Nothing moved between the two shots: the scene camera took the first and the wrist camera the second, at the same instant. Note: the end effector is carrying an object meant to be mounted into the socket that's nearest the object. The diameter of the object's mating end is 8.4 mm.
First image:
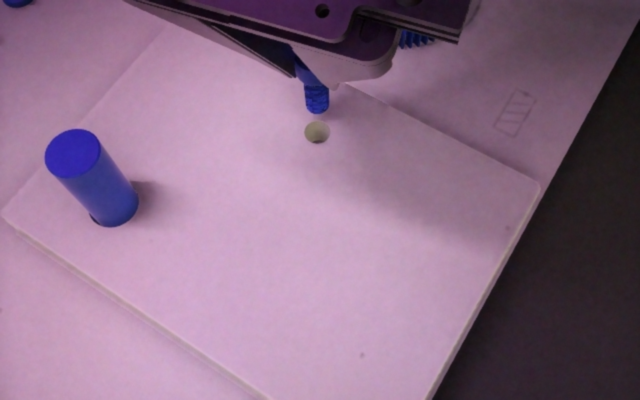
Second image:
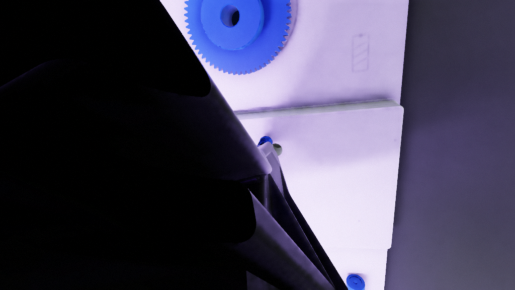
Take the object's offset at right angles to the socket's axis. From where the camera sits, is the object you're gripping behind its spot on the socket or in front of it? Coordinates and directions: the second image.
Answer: In front
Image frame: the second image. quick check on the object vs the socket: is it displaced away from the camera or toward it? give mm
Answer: toward the camera, 5 mm
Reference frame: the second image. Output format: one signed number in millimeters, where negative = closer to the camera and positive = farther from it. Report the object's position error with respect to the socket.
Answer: -5
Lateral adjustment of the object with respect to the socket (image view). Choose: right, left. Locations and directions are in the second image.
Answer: Right
